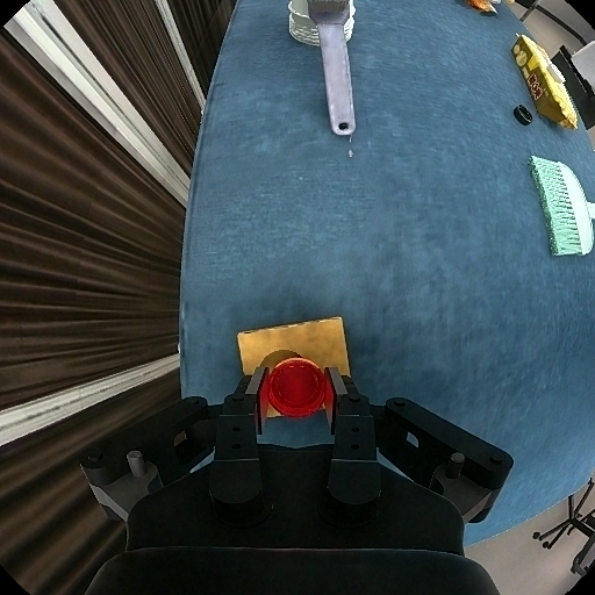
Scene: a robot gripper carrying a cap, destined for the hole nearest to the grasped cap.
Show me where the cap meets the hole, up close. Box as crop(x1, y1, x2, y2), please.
crop(240, 310, 370, 440)
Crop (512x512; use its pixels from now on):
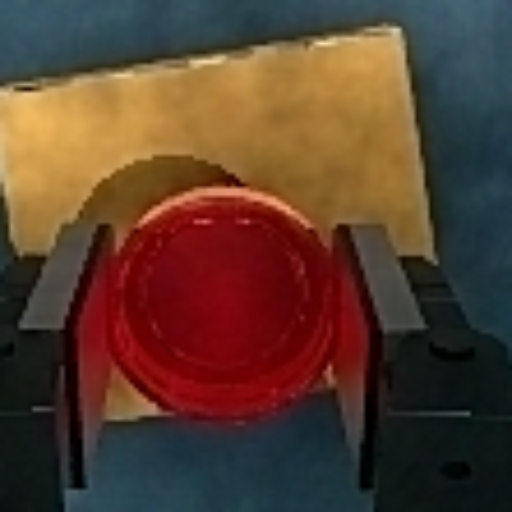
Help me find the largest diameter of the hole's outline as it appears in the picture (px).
207
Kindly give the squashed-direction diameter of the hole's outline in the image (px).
195
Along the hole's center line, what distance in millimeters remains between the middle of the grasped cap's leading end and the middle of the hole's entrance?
Hard to tell from nearly end-on: probably 21 to 41 mm. A side view would help.
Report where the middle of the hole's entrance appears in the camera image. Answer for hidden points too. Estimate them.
(172, 256)
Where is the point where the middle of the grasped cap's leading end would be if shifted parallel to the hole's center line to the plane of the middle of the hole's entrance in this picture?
(222, 244)
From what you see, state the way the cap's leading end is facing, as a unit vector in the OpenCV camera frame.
[-0.01, 0.04, 1.00]
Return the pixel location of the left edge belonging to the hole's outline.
(69, 254)
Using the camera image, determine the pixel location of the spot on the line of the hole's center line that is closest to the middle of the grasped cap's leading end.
(163, 304)
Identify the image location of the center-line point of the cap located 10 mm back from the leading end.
(223, 310)
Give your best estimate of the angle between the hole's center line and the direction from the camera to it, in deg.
14
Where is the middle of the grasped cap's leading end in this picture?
(222, 290)
